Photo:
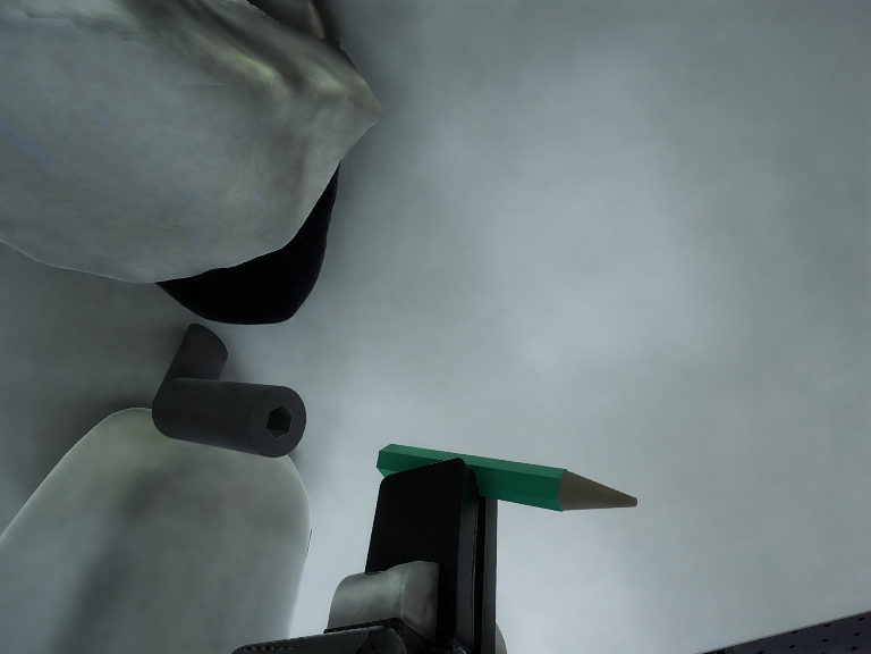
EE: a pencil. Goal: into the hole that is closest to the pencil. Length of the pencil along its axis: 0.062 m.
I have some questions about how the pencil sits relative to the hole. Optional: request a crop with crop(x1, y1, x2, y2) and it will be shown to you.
crop(240, 370, 450, 580)
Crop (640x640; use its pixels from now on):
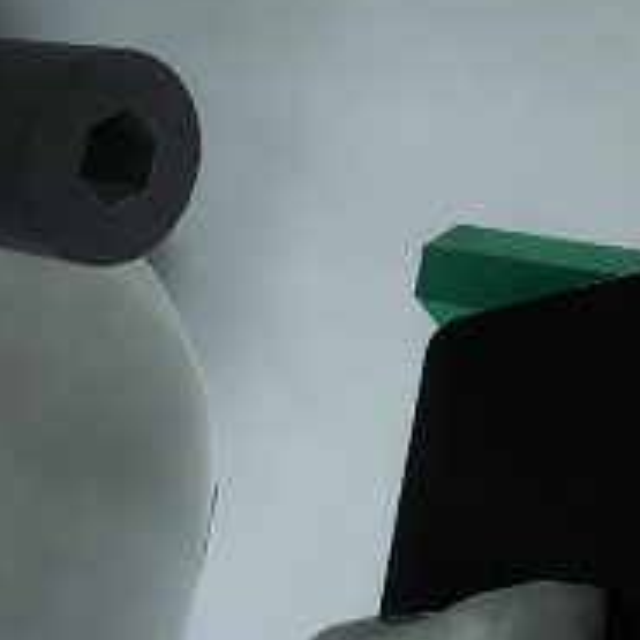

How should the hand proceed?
Move the pencil 5.5 mm toward the top of the picture and 6.6 mm nearer to the camera. Then slide it straight in.

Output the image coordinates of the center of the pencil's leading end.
(444, 274)

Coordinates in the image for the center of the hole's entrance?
(118, 157)

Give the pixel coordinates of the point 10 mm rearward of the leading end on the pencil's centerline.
(540, 291)

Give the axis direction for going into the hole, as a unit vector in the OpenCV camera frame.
[-0.80, 0.00, 0.60]

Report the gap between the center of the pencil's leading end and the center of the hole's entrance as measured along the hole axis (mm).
34.8

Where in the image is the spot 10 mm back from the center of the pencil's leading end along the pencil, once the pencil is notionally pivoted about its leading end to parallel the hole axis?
(541, 291)

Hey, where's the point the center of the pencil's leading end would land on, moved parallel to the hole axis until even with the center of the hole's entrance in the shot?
(162, 226)

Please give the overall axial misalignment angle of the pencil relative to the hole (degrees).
0
